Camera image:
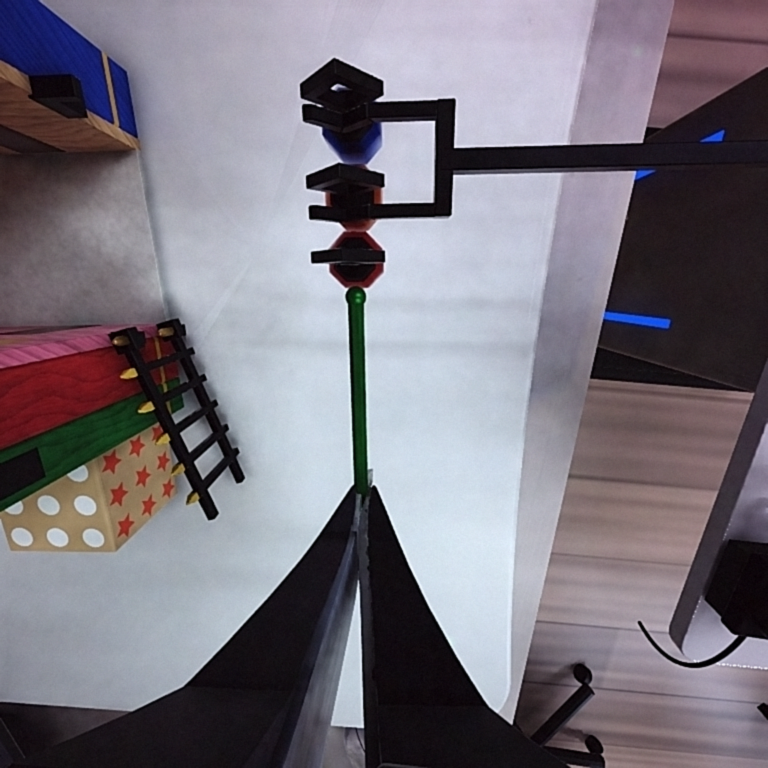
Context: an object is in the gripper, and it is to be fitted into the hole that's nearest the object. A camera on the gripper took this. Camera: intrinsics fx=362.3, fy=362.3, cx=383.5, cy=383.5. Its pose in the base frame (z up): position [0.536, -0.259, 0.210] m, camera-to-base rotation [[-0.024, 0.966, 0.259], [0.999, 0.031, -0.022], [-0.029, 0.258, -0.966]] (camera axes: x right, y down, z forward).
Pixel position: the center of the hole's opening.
x=345, y=188
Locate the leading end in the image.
x=355, y=285
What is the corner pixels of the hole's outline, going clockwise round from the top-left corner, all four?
x=320, y=188, x=341, y=181, x=370, y=187, x=348, y=193
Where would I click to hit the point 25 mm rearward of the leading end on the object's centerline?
x=358, y=381
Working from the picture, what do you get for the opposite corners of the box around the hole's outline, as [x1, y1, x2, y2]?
[320, 181, 370, 193]
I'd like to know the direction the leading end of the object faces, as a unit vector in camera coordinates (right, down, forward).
[-0.01, -0.96, -0.28]
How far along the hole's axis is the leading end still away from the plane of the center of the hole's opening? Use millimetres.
22.8 mm
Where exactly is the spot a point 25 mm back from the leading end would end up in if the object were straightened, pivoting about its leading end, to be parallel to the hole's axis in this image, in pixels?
x=358, y=381
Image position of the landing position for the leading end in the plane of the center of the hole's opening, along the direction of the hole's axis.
x=352, y=184
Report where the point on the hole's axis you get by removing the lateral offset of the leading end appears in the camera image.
x=349, y=285
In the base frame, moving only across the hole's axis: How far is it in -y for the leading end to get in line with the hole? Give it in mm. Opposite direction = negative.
2.0
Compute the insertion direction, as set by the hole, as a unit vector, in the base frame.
[-1.00, -0.04, 0.02]
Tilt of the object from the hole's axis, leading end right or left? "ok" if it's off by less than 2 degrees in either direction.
ok
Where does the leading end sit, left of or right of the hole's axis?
Right
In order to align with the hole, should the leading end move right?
No
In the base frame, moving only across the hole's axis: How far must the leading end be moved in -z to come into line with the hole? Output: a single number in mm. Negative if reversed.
3.1
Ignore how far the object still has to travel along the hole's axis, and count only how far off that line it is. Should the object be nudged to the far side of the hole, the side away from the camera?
Yes
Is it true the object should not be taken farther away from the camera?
No
